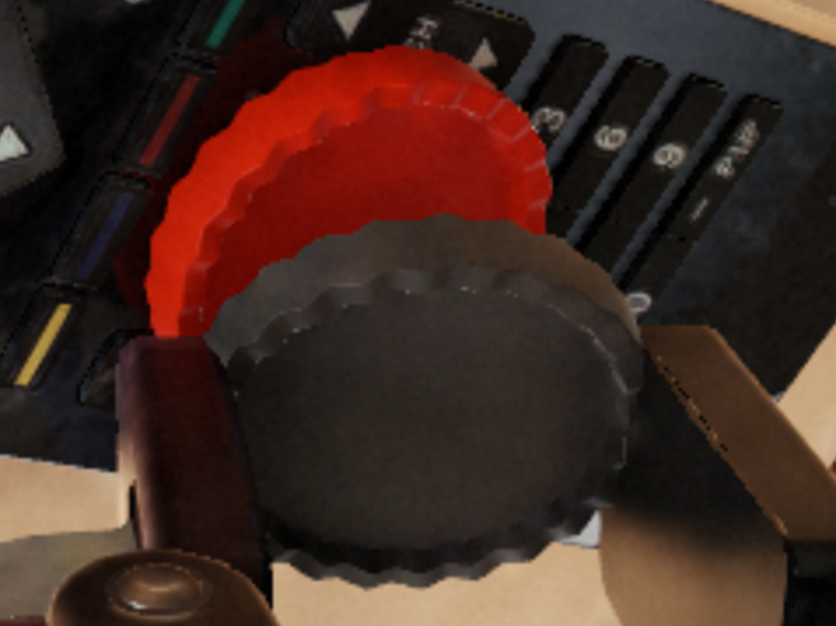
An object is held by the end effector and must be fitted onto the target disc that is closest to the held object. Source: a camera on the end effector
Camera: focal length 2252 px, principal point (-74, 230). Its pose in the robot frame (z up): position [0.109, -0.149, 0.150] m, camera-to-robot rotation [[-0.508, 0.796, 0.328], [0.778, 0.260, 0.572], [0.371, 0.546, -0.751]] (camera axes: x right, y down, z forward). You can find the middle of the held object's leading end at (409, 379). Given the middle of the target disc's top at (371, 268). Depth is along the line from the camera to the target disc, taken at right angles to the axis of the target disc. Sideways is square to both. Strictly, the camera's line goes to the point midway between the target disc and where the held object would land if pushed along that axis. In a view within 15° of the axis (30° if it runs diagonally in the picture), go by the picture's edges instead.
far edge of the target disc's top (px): (460, 368)
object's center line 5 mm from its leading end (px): (419, 428)
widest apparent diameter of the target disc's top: 431 px
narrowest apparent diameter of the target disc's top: 282 px
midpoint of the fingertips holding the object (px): (406, 448)
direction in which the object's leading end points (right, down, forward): [0.01, -0.65, 0.76]
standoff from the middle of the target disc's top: 11.5 mm
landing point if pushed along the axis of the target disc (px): (330, 291)

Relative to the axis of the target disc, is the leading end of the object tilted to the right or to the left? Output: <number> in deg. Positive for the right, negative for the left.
21

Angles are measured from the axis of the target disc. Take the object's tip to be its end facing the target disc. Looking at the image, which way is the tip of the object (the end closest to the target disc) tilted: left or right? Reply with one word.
right

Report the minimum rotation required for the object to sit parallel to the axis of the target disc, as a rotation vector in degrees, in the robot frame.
[-16, -16, 0]

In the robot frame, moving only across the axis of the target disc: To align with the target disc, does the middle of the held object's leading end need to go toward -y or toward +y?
+y

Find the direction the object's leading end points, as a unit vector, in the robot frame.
[-0.28, 0.27, -0.92]

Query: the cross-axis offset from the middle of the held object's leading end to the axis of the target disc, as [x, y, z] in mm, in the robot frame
[-2.9, 2.2, 0.0]

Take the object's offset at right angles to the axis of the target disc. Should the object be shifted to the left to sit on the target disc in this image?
No

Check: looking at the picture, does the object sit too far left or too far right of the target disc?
Too far left
